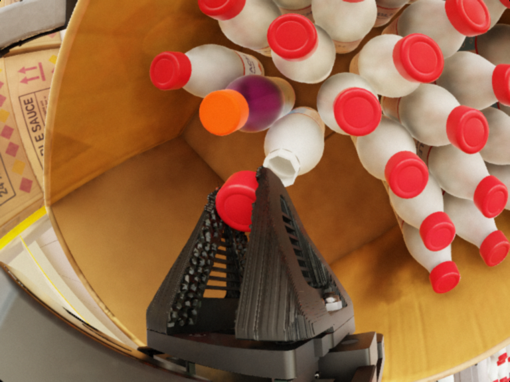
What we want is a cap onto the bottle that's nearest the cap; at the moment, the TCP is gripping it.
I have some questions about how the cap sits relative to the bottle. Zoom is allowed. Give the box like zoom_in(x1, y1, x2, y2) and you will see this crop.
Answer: zoom_in(190, 120, 320, 250)
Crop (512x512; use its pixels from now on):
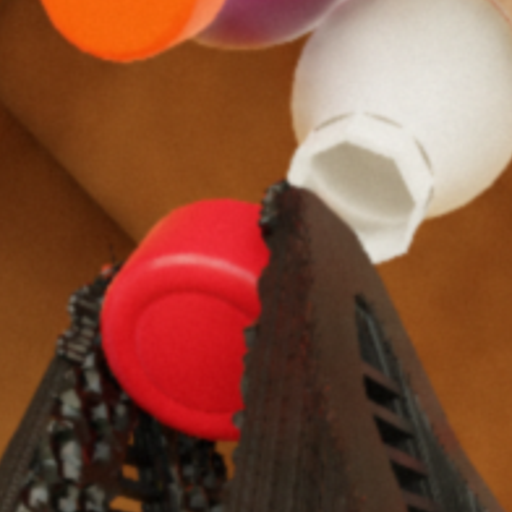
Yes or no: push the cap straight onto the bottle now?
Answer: No. Tilt the cap's rear end 2° toward the top of the picture, pivoting on its leading end. Move the cap 9.3 mm to the right and 2.9 mm toward the top of the picture. Then guide it straight on.
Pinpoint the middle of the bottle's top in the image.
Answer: [350, 203]
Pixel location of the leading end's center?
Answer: [235, 297]
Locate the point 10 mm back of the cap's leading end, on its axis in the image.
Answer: [212, 338]
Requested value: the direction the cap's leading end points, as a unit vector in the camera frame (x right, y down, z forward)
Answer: [0.28, -0.49, 0.83]
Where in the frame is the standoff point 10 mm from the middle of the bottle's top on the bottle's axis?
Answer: [337, 228]
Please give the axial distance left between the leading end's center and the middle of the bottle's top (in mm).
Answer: 30.1 mm
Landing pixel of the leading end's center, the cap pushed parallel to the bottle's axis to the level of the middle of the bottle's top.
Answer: [295, 212]
